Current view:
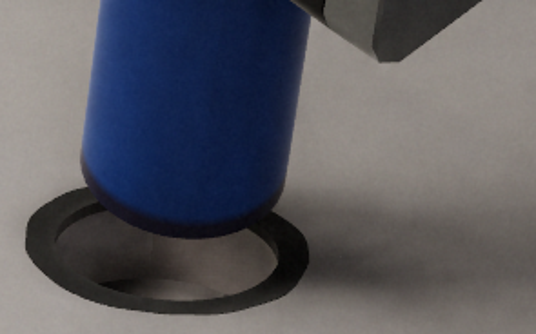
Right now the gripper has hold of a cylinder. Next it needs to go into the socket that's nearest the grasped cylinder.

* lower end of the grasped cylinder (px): (182, 170)
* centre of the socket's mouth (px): (167, 247)
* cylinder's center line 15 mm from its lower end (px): (202, 28)
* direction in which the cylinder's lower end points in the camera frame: [-0.12, 0.66, 0.74]
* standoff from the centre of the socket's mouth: 5.6 mm
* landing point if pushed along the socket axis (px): (176, 235)
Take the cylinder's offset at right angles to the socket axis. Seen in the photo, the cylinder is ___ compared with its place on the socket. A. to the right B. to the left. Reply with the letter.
A
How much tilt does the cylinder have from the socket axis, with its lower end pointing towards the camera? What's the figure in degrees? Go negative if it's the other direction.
-17
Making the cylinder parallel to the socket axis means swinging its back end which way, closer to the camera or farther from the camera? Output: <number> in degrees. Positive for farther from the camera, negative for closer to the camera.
17
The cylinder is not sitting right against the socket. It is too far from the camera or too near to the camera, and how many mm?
Too far from the camera, by 2.2 mm.
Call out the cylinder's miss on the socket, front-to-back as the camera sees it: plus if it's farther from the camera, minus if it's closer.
+2.2 mm
